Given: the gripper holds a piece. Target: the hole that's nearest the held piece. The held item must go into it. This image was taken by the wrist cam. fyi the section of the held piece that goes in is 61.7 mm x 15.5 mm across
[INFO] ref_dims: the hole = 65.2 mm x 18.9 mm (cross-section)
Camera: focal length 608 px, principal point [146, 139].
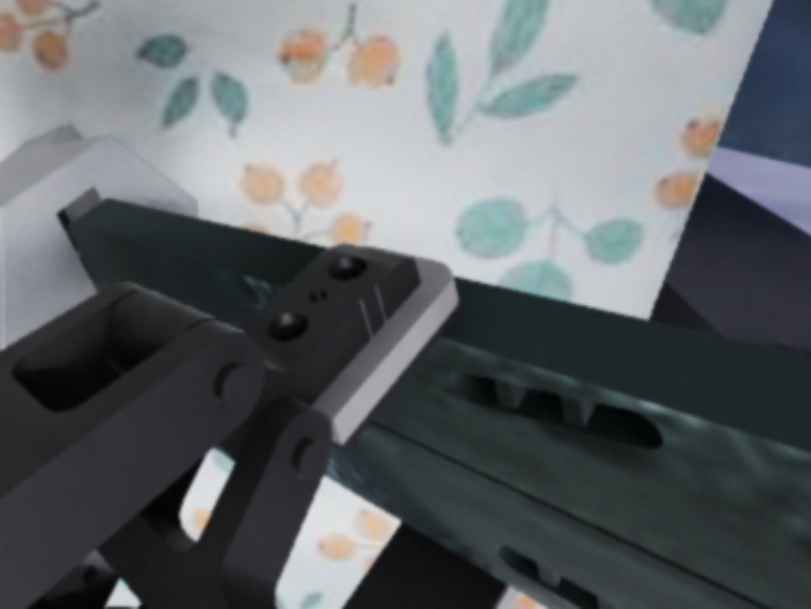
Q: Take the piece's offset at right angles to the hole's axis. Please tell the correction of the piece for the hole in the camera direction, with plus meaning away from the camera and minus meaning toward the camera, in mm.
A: +3.1 mm
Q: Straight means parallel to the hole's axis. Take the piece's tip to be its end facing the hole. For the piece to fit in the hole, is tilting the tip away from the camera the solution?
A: No
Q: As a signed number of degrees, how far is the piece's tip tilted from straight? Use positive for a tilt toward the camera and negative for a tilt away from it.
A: -2°
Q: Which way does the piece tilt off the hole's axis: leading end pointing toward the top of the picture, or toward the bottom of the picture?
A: Up
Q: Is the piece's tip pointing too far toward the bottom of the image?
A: No
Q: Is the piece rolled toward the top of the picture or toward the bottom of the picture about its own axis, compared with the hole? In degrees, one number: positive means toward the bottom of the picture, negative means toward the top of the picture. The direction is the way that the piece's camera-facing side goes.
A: 0
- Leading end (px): [114, 279]
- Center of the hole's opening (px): [114, 275]
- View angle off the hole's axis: 37 deg
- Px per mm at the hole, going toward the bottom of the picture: 2.8
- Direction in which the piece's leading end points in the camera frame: [-0.59, -0.04, 0.81]
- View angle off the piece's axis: 36 deg
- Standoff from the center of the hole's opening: 4.4 mm
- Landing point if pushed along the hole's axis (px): [107, 278]
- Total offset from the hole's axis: 3.4 mm
